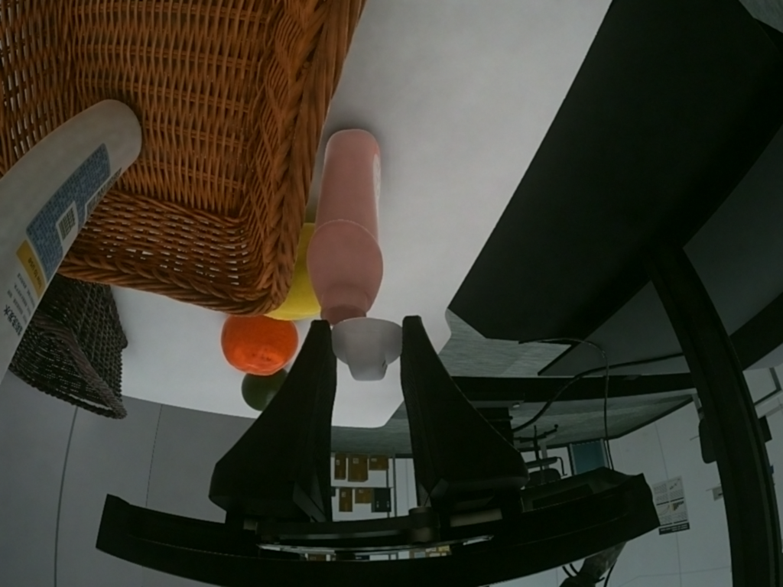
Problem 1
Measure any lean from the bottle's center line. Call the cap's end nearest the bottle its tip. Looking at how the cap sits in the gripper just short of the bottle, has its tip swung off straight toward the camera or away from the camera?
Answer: Its tip has swung 8.2° toward the camera.

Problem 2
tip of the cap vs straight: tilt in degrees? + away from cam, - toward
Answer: -8.2°

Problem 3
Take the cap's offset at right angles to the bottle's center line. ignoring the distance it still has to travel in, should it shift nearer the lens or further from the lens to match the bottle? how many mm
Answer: further from the lens, 3.1 mm

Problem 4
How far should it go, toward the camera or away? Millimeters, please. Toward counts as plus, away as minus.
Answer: -3.1 mm

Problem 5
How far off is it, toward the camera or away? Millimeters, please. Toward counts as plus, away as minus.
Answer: +3.1 mm

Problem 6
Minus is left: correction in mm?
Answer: -9.8 mm

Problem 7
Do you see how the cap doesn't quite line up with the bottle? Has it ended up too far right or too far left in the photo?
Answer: It's ended up too far right.

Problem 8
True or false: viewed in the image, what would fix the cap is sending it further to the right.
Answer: False
